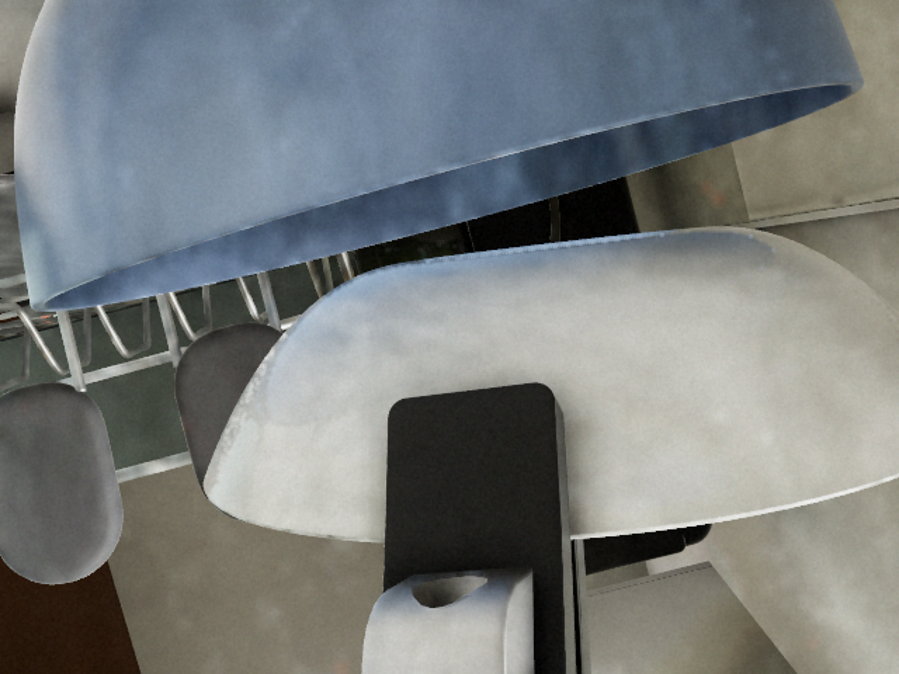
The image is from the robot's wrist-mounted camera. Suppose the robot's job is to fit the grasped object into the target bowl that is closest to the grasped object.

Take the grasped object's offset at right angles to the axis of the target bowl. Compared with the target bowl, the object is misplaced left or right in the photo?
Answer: Right
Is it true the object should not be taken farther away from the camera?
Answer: No
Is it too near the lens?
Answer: Yes
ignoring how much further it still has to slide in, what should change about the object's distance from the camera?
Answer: make it farther
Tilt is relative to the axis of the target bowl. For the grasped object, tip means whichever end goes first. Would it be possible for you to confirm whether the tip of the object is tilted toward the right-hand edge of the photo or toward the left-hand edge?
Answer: It is tilted toward the right-hand edge.
